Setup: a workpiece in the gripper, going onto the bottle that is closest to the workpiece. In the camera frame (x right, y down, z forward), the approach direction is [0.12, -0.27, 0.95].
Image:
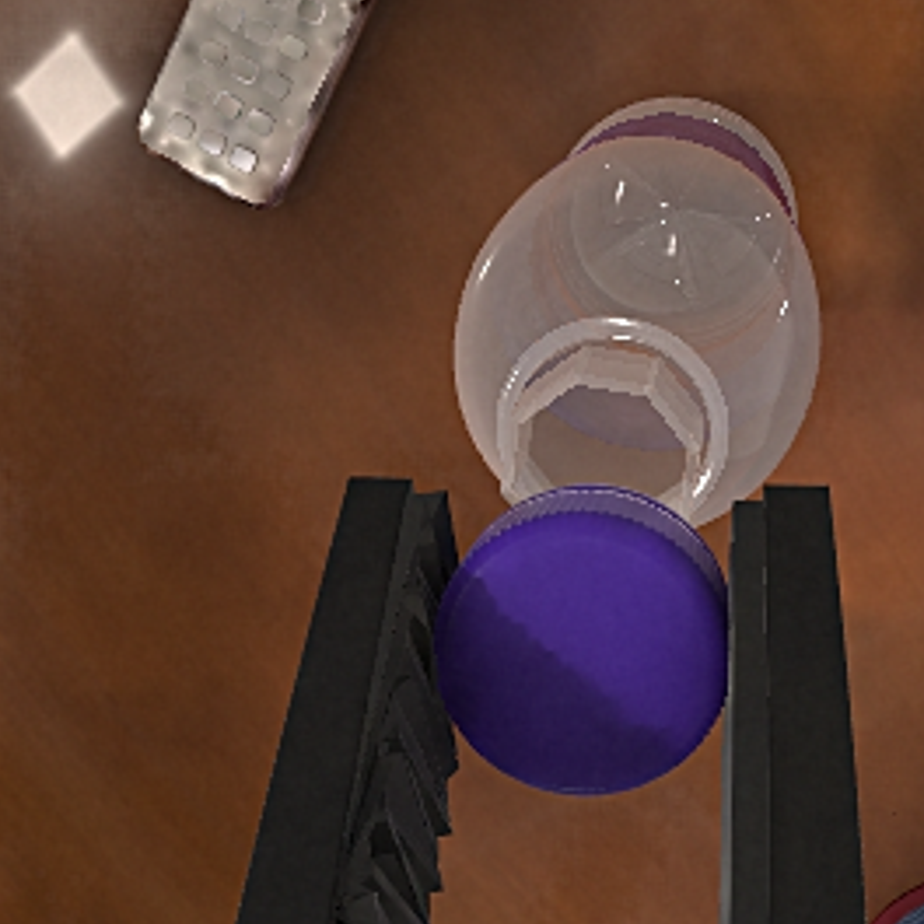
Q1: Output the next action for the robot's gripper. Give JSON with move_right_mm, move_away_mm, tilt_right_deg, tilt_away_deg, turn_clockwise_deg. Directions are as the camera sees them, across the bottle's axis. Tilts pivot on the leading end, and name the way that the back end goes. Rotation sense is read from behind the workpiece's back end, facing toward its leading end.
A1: {"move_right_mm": -3.6, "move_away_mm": -9.7, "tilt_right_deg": 0, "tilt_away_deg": 10, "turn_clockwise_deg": 0}

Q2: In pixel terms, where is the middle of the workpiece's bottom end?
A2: [592, 615]

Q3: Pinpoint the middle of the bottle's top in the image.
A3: [598, 471]

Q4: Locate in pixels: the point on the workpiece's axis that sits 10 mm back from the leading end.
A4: [585, 643]

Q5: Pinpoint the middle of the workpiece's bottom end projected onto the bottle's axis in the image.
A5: [581, 528]

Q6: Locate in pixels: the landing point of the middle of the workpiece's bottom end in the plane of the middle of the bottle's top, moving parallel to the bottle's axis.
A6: [608, 550]
